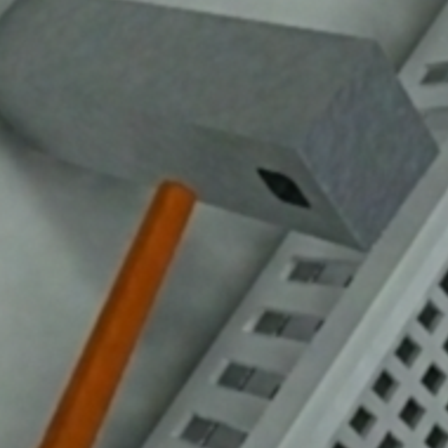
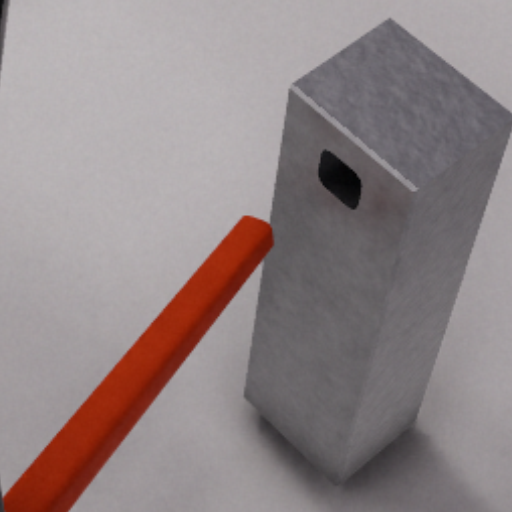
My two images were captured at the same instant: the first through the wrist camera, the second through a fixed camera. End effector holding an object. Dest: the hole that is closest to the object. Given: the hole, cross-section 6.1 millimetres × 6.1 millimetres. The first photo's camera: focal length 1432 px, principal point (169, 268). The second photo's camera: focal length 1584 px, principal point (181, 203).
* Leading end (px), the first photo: (180, 186)
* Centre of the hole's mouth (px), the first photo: (283, 188)
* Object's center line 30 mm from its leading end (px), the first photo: (70, 434)
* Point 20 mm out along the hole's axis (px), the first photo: (178, 328)
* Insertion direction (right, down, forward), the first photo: [0.59, -0.77, 0.27]
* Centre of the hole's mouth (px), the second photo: (339, 179)
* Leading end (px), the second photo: (259, 228)
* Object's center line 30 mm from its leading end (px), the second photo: (105, 419)
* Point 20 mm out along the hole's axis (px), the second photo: (200, 280)
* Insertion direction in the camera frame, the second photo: [0.75, -0.51, 0.42]
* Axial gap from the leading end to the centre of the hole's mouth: 6.1 mm
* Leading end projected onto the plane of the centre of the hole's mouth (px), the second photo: (299, 200)
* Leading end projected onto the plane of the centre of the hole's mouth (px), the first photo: (211, 146)
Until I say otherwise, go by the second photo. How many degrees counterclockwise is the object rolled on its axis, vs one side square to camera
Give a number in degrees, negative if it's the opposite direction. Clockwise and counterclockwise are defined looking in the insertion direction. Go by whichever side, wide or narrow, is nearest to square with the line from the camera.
30.4
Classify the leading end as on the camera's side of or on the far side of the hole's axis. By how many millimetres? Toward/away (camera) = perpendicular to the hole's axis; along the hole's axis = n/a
Far side, 9.8 mm
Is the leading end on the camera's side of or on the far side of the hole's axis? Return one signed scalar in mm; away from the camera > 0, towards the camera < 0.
9.8
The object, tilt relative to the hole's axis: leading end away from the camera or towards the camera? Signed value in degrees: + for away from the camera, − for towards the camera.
9.6
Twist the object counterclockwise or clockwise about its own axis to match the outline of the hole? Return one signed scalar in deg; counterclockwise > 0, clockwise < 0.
-13.1
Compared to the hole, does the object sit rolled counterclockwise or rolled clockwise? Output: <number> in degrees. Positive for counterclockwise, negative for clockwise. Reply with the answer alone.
13.1
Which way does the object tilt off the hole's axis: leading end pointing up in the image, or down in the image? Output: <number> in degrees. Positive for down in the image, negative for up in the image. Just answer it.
-12.4
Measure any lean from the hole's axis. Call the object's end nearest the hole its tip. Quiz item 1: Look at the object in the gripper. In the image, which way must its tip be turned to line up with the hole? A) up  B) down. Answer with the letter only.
B
